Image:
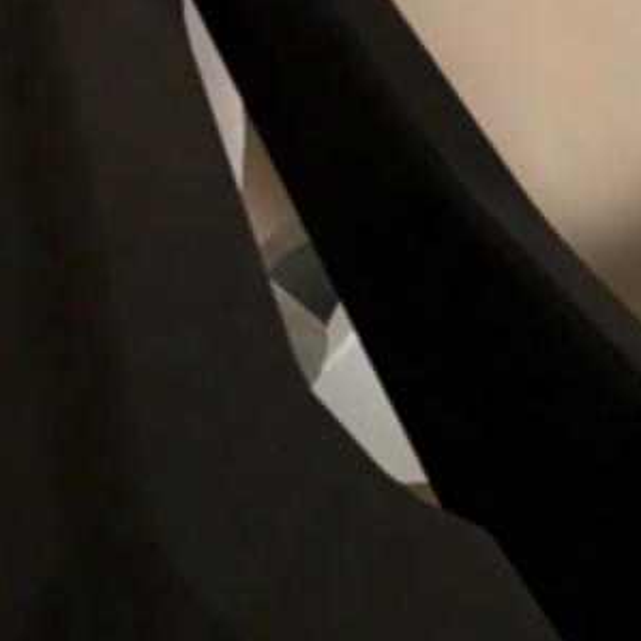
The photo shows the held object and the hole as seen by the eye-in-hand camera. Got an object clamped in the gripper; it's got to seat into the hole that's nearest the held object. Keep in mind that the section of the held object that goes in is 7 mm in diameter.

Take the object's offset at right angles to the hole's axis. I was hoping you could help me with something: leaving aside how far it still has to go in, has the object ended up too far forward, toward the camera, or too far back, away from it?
forward

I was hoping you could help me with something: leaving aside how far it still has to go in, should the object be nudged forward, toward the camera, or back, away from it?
back

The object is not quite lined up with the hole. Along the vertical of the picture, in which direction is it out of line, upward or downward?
Downward
